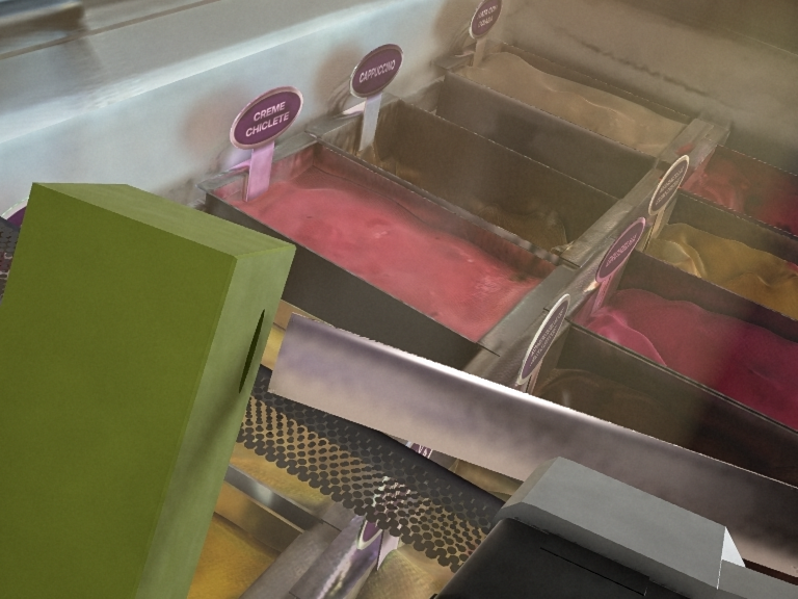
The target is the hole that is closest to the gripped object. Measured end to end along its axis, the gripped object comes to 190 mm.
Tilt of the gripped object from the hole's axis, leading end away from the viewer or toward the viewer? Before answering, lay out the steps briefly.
If it were straight, the gripped object would be seen about 76° from end-on
It's seen about 82° from end-on
Its rear end leans 82 - 76 = 6° away from the viewer, so its leading end points toward the viewer
Answer: toward

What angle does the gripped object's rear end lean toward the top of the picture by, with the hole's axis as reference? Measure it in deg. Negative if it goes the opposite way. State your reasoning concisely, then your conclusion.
Leading end at (279, 352)
50 mm back along its center line: (528, 439)
If it were straight, that would be at (528, 446)
The difference has a component of 7.2 px toward the top of the picture
At about 5.41 px/mm, that's 7.2 / 5.41 = 1.3 mm
Its rear end leans asin(1.3 / 50) = 1° that way, so its leading end points toward the bottom of the picture
Answer: 1

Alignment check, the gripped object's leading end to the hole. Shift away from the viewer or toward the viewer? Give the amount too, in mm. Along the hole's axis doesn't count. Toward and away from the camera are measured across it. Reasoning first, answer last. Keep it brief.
Leading end at (279, 352), hole at (251, 351)
Gap along the axis ≈ 4.0 mm
Pushed straight in, it lands at (260, 344)
Its miss has a component of 5.8 px away from the viewer
Scale that way ≈ 1.39 px/mm
Offset = 5.8 / 1.39 = 4.2 mm
Answer: 4.2 mm toward

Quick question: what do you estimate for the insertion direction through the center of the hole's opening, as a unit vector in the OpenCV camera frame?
[-0.93, -0.34, 0.14]

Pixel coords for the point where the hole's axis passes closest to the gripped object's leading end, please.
(271, 359)
